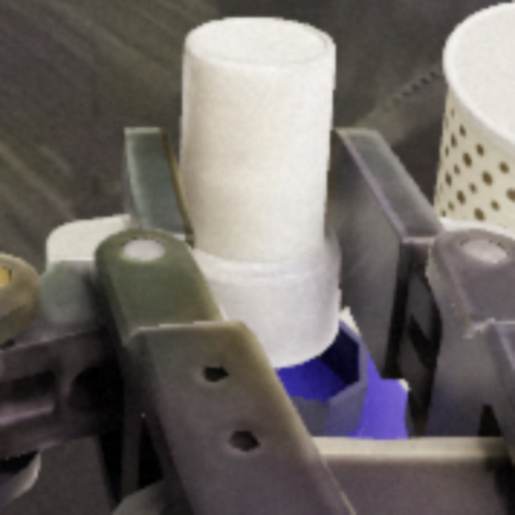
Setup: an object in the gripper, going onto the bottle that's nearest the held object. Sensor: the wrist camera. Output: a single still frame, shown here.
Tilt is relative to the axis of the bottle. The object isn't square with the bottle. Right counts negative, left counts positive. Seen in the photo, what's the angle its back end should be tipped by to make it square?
-3.4°

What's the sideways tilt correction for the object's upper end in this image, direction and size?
Right, 3.4°

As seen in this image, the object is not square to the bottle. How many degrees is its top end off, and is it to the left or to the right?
3.4 degrees, to the left

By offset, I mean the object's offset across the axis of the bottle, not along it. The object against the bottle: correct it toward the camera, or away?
away

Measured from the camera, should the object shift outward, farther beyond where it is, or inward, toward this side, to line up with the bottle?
Outward

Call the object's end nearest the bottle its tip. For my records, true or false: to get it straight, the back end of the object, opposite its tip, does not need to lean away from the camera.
True

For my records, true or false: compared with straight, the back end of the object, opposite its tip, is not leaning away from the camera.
False

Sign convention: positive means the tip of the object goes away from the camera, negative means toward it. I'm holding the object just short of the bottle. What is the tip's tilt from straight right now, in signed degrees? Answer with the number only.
-13.5

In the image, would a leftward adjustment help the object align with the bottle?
No
